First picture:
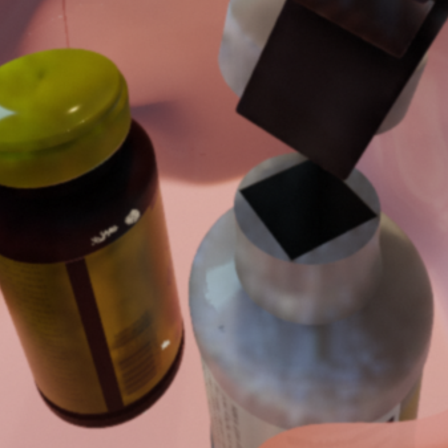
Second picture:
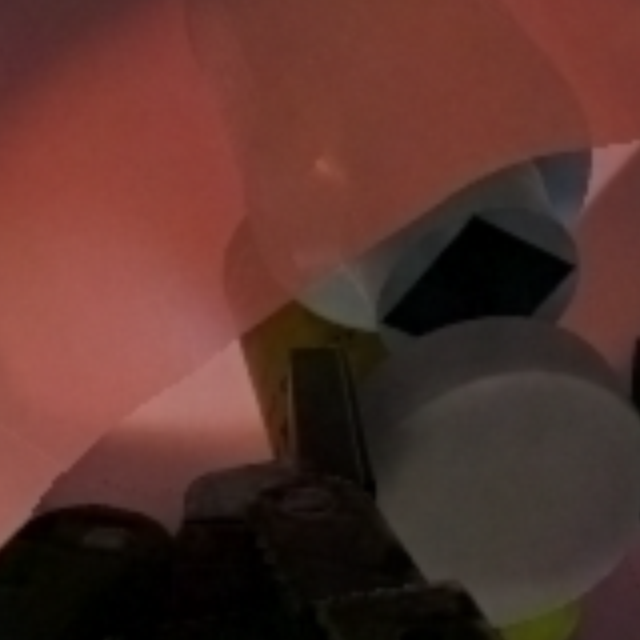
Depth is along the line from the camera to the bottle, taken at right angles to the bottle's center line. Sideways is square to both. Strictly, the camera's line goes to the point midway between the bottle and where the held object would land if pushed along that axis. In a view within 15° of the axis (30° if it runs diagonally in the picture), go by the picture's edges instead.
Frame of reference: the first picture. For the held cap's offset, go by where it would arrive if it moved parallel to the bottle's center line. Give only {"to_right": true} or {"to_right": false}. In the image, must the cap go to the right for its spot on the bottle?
{"to_right": false}

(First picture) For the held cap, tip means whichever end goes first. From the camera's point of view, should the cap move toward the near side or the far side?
Toward the near side.

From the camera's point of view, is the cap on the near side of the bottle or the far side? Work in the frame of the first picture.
The far side.

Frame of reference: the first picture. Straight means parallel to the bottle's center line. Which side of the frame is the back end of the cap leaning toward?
Right
